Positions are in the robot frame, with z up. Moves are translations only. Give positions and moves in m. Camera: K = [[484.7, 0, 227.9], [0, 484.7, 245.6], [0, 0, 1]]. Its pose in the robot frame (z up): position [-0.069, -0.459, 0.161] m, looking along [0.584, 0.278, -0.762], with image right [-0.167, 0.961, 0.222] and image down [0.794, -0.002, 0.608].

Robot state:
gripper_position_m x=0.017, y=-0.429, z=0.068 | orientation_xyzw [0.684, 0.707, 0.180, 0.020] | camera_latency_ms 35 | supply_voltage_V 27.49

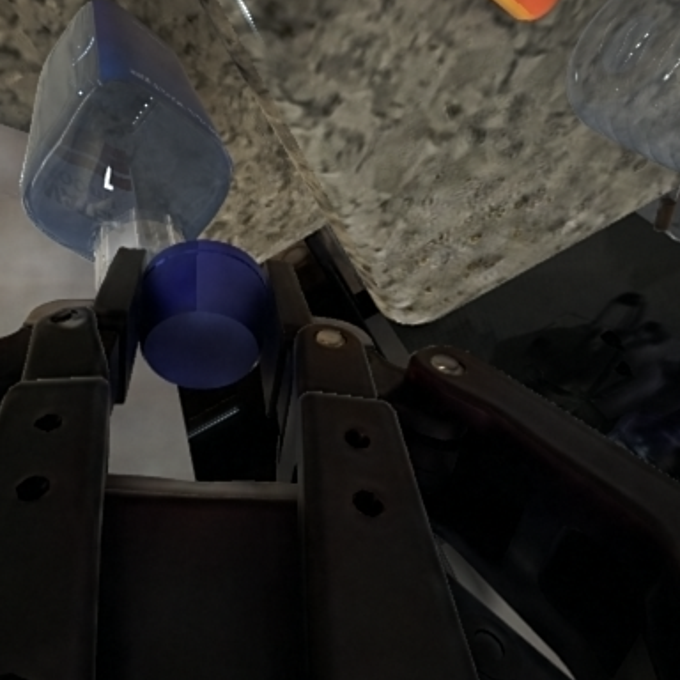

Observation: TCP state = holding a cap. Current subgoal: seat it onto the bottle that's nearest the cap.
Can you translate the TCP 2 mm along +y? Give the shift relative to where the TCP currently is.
x=0.000, y=0.002, z=0.000
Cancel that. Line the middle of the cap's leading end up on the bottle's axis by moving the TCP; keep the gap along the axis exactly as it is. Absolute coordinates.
x=0.023, y=-0.442, z=0.068
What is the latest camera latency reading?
35 ms
